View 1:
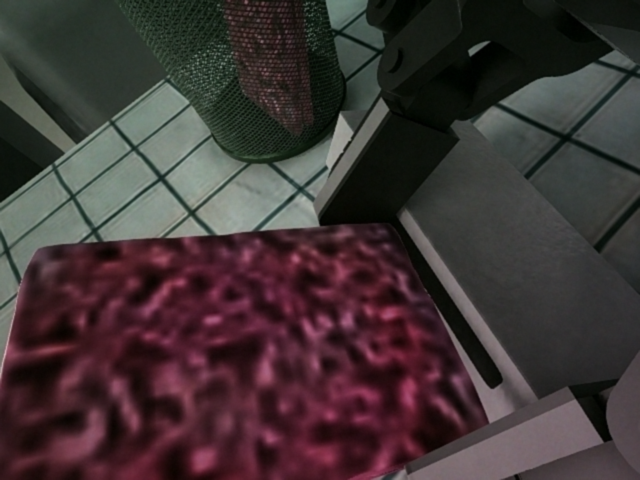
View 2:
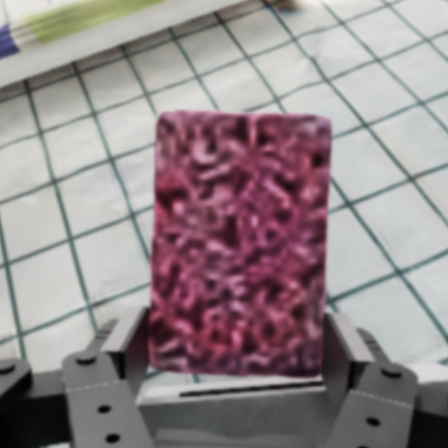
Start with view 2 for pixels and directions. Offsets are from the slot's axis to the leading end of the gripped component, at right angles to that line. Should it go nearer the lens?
No
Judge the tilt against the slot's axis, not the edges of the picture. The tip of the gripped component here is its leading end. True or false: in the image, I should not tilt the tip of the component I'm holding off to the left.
True
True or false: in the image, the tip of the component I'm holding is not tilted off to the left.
False
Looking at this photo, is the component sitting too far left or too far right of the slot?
It's sitting too far left.
